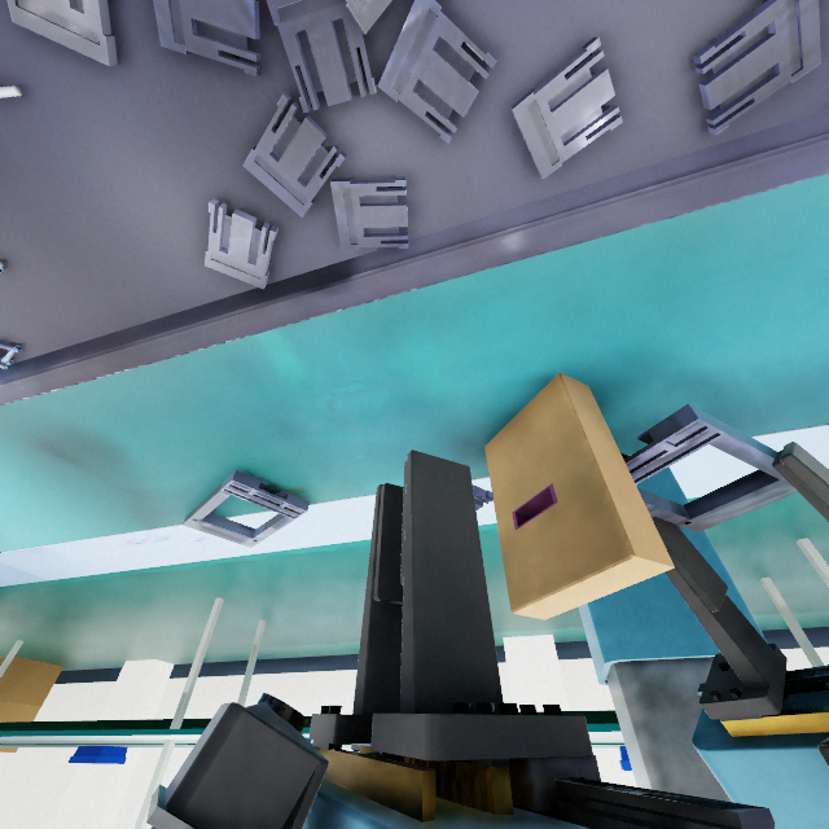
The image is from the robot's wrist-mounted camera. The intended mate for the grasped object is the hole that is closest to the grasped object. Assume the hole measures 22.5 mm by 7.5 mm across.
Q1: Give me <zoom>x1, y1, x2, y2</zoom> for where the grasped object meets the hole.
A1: <zoom>450, 410, 620, 580</zoom>
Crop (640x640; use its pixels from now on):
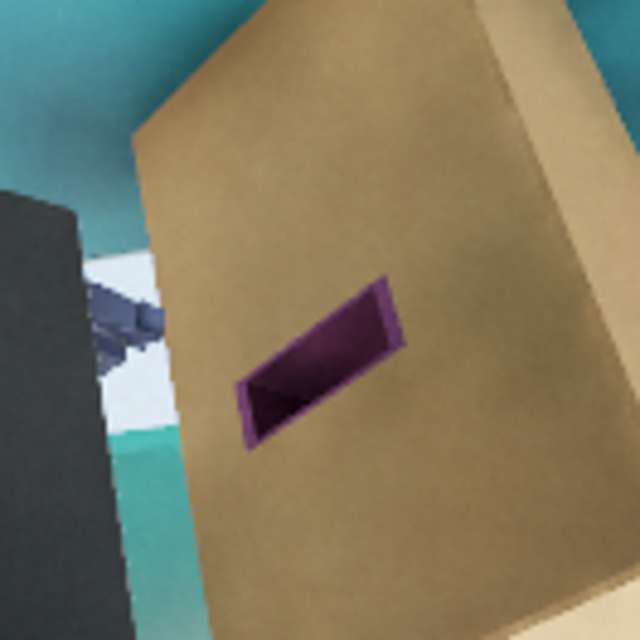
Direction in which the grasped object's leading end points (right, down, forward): [0.87, 0.42, 0.25]
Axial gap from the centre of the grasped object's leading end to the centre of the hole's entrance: 27 mm
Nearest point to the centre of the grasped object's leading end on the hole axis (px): (113, 304)
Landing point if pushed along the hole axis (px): (314, 417)
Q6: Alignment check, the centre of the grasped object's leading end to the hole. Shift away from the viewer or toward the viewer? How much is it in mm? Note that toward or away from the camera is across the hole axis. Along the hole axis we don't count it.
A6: Away, 2 mm
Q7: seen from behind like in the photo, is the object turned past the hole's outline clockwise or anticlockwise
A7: clockwise
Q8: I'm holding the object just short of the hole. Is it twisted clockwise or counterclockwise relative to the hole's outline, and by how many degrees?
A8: Clockwise, 7 degrees.
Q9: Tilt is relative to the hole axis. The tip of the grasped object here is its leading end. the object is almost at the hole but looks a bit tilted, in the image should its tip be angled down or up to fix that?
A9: its tip should be angled up.
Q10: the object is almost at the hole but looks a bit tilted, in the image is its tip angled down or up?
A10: its tip is angled down.
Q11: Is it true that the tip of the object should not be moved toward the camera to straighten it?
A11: Yes
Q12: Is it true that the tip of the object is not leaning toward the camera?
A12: No
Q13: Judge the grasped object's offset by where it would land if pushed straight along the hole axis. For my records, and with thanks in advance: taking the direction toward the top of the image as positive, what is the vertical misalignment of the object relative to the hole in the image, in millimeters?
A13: -5 mm
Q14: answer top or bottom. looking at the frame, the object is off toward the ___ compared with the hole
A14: bottom
